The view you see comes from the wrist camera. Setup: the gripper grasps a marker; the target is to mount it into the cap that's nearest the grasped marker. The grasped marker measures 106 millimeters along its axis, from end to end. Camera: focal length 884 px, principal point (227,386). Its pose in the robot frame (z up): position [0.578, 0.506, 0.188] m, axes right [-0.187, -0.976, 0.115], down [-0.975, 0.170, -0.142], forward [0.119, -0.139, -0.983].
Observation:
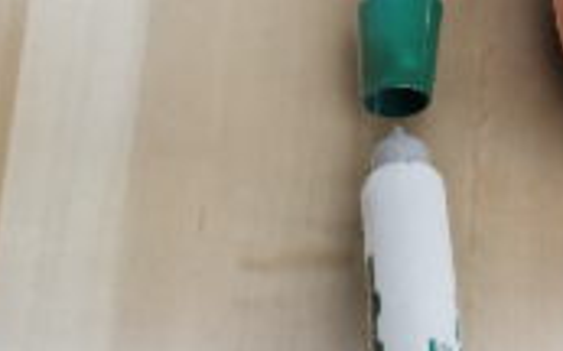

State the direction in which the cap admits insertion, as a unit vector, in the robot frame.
[0.97, -0.24, 0.00]

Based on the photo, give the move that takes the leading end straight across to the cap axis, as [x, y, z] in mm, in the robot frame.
[0.2, 1.0, 2.2]

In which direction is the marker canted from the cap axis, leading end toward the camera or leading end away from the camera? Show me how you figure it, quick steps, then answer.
If it were straight, the marker would be seen about 65° from end-on
It's seen about 52° from end-on
Its tail end leans 65 - 52 = 13° toward the camera, so its leading end points away from the camera
Answer: Away

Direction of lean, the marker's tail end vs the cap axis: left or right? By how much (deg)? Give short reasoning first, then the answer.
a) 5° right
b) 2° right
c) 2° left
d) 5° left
Leading end at (397,126)
50 mm back along its center line: (414,328)
If it were straight, that would be at (390,347)
The difference has a component of 22.3 px right
At about 4.91 px/mm, that's 22.3 / 4.91 = 4.5 mm
Its tail end leans asin(4.5 / 50) = 5° that way, so its leading end points left
Answer: a

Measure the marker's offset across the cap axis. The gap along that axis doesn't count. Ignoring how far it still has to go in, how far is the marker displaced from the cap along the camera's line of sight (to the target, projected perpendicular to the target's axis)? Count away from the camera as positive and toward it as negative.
+2.4 mm

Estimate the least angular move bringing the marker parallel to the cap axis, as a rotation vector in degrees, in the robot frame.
[-4, -14, -1]

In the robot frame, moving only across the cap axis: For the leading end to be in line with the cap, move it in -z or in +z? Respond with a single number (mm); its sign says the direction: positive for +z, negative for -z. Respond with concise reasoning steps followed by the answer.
Move right ≈ -0.3 mm, along [-0.23, -0.93, 0.28]
Move away from the camera ≈ -2.4 mm, along [-0.07, -0.28, -0.96]
z: -0.3 × 0.28 + -2.4 × -0.96 = 2.2 mm
Answer: 2.2
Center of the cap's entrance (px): (396,102)
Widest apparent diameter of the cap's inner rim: 64 px
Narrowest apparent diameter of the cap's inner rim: 29 px
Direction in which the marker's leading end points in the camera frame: [0.01, -0.92, 0.39]
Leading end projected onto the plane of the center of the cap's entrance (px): (397,107)
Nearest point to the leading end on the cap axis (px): (395,122)
